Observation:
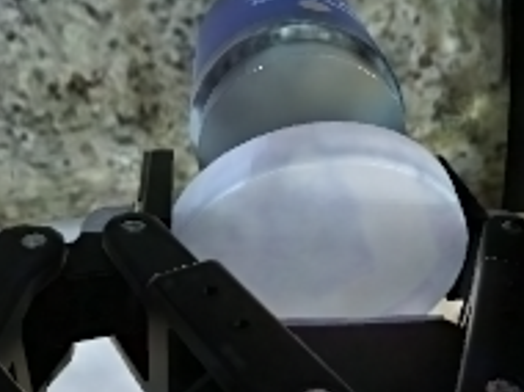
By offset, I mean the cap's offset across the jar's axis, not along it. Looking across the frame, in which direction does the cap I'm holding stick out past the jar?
To the left.

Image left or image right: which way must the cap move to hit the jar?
Image right

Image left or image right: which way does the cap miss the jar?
Image left

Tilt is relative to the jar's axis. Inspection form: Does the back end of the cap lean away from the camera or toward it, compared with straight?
The back end leans 10.1° away from the camera.

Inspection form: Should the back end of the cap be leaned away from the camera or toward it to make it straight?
The back end should be leaned 10.1° toward the camera.

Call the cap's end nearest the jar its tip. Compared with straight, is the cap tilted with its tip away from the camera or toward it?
It's tilted with its tip toward the camera.
